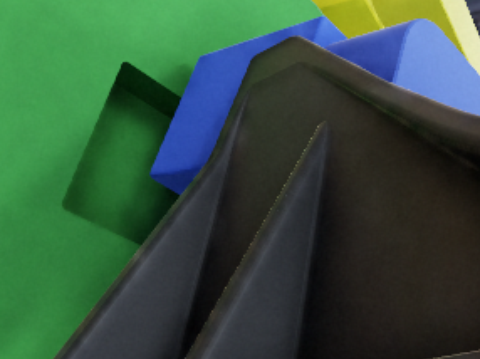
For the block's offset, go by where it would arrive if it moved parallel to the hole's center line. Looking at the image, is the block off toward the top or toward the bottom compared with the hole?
It's off toward the top of the image.

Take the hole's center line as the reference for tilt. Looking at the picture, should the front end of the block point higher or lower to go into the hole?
lower

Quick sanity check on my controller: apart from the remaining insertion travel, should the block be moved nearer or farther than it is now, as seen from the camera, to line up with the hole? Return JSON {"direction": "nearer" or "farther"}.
{"direction": "nearer"}
